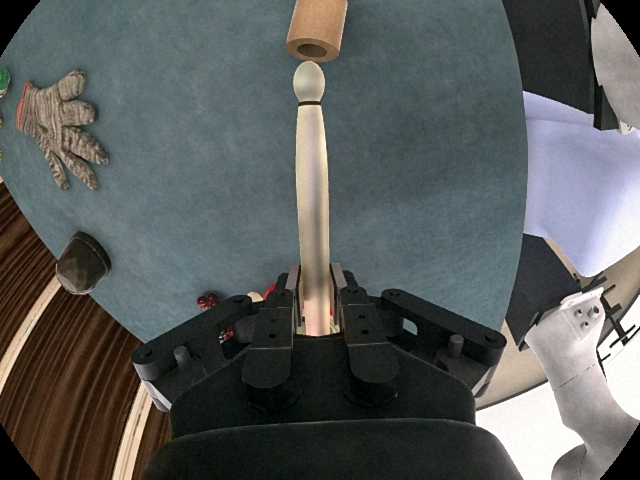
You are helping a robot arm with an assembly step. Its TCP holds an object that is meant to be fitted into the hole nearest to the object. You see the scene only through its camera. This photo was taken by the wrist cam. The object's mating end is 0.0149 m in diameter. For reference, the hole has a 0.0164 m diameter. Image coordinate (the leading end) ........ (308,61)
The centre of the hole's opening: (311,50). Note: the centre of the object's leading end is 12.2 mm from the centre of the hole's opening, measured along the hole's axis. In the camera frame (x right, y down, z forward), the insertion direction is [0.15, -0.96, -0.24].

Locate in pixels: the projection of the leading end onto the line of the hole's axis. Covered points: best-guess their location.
(308,69)
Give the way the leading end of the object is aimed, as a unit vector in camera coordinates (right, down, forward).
[-0.03, -0.91, -0.41]
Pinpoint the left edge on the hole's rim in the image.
(296,48)
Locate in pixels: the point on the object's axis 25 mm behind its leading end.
(309,109)
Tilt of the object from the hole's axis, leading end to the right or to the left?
Left
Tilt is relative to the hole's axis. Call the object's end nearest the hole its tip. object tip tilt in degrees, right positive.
-11.2
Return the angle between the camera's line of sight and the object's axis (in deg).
73.6
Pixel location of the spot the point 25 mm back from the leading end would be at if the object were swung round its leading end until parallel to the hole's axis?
(299,107)
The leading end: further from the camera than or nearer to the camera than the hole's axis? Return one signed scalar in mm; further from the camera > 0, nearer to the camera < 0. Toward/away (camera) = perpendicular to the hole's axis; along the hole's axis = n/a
-11
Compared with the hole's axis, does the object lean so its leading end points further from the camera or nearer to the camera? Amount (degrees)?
8.6 degrees nearer
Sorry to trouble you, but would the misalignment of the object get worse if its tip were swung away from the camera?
No
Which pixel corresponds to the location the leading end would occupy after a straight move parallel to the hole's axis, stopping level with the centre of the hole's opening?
(312,41)
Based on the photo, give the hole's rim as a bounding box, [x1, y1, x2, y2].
[296, 43, 327, 57]
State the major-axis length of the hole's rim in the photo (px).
31
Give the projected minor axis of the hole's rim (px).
13
